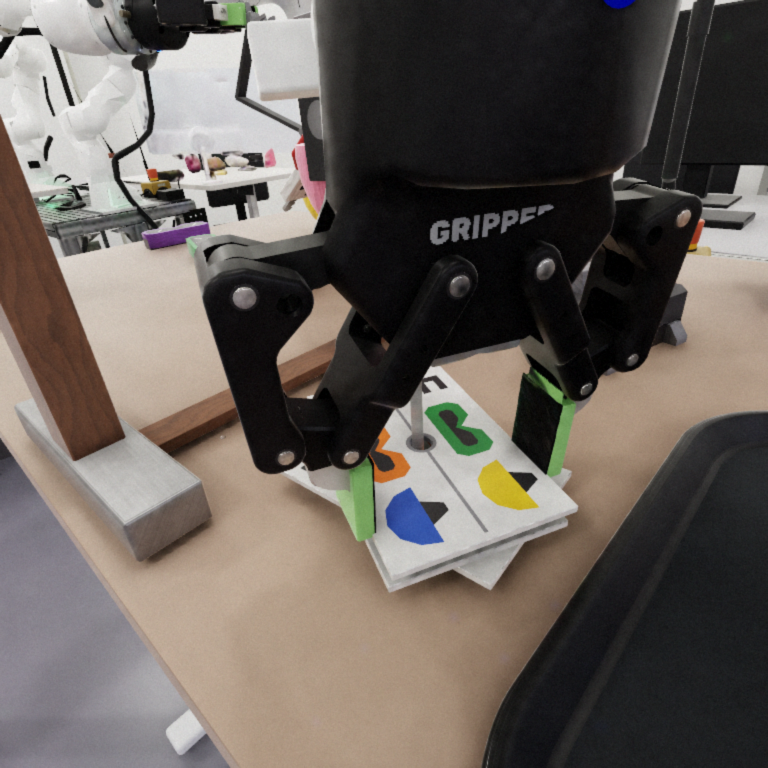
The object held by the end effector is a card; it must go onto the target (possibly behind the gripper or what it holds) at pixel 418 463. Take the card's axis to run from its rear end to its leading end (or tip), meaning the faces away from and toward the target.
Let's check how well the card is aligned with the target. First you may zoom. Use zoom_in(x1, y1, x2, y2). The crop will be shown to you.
zoom_in(280, 300, 720, 740)
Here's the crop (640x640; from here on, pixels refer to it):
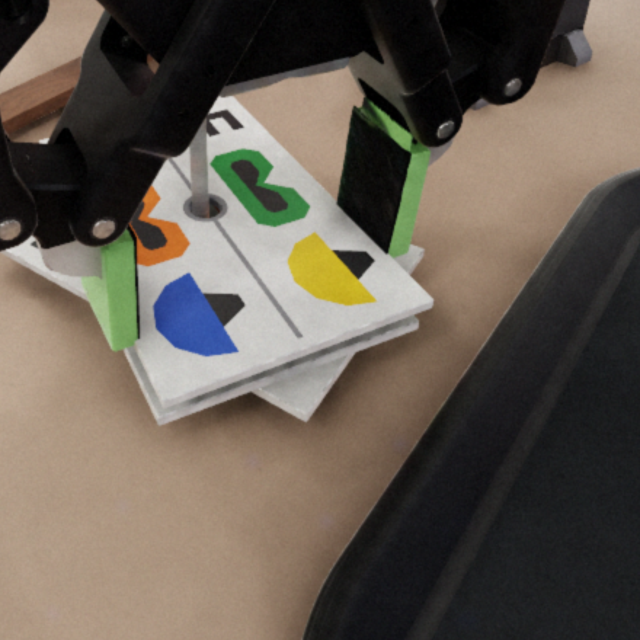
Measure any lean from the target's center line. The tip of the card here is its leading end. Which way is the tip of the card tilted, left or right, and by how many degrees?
Left, 2 degrees
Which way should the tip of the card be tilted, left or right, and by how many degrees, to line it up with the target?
Right, 2 degrees
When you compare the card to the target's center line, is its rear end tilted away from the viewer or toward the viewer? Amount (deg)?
toward, 4°
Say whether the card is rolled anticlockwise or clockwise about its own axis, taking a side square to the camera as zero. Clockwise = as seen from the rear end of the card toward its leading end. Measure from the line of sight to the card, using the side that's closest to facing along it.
anticlockwise
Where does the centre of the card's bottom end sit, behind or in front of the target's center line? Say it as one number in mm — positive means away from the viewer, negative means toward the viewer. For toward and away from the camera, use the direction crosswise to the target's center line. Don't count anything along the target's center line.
-3.3
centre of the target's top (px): (201, 237)
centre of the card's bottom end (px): (205, 215)
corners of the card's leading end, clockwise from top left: (39, 147), (230, 100), (432, 308), (163, 410)
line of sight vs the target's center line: 52°
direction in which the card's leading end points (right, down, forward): [0.04, 0.84, 0.54]
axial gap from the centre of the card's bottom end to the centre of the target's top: 10.7 mm
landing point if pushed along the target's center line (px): (206, 244)
